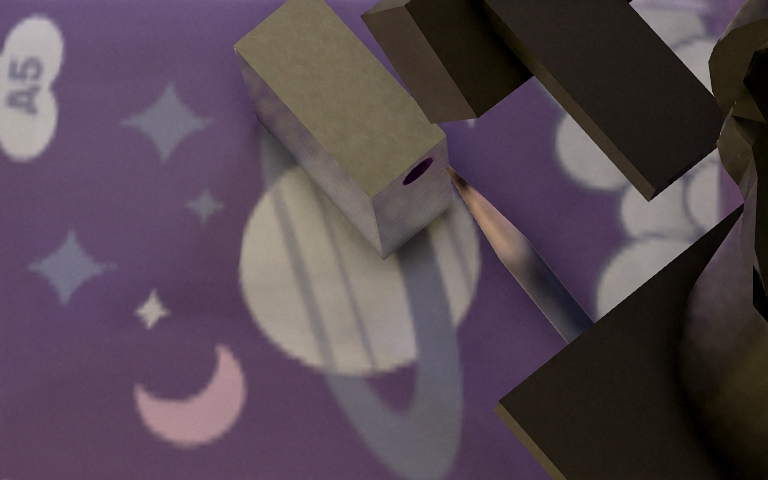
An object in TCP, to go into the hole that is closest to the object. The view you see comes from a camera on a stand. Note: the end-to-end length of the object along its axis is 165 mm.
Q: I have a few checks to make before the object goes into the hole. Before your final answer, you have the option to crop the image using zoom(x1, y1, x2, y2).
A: zoom(400, 100, 590, 290)
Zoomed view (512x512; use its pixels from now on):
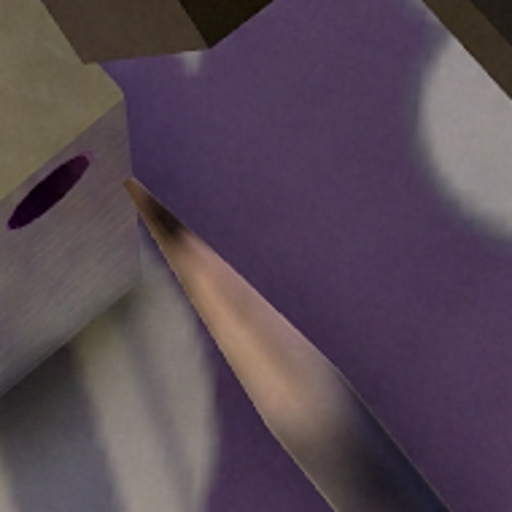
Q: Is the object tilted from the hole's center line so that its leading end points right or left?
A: Right
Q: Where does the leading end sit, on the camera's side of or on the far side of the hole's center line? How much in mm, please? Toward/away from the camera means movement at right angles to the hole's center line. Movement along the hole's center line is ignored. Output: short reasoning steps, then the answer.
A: Leading end at (127, 180), hole at (49, 191)
Gap along the axis ≈ 3.2 mm
Pushed straight in, it lands at (100, 150)
Its miss has a component of 4.1 px away from the camera
Scale that way ≈ 3.12 px/mm
Offset = 4.1 / 3.12 = 1.3 mm
Answer: 1.3 mm to the far side
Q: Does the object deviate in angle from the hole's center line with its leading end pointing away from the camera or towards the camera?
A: Towards
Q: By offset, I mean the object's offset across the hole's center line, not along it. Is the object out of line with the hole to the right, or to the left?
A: right
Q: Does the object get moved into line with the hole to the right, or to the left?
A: left
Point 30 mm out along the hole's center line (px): (301, 470)
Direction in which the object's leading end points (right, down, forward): [-0.63, -0.78, 0.05]
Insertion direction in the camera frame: [-0.65, -0.73, 0.23]
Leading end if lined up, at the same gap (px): (76, 221)
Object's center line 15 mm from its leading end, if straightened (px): (253, 318)
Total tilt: 11°
